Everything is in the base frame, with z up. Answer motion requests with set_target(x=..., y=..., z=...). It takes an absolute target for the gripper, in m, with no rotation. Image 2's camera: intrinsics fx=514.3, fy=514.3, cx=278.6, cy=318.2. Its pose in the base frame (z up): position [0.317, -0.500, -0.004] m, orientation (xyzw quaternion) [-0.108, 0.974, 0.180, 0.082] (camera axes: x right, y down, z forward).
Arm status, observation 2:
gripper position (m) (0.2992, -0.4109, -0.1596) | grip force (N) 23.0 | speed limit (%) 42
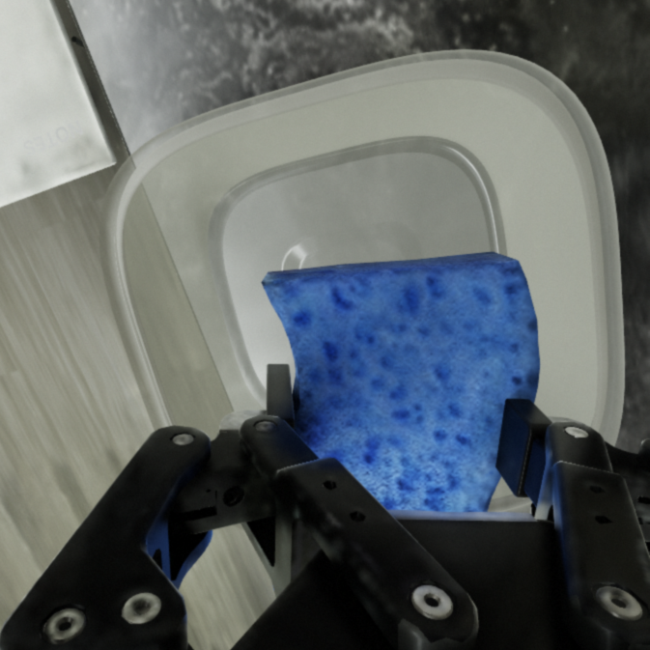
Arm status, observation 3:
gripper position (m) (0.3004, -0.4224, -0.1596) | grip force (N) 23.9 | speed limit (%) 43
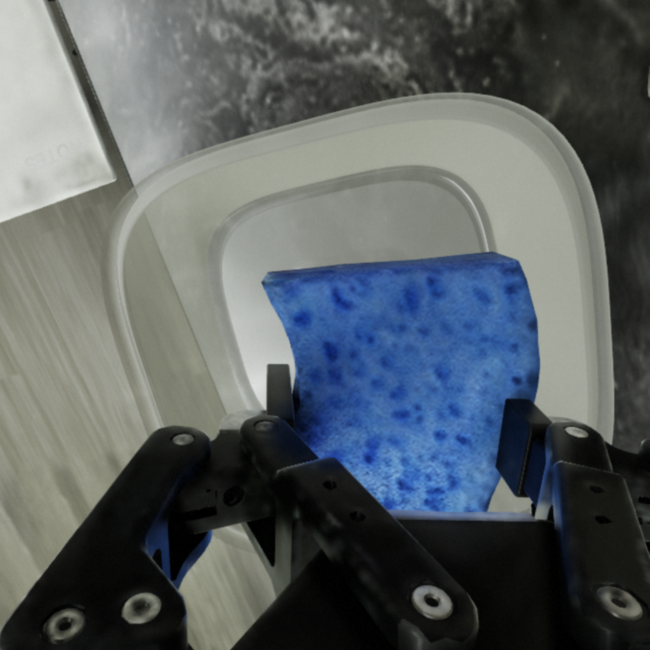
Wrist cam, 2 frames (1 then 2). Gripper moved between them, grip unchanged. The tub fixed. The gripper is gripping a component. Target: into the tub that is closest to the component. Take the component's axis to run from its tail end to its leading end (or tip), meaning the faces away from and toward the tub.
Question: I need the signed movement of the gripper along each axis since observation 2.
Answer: (0.0012, -0.0115, 0.0000)
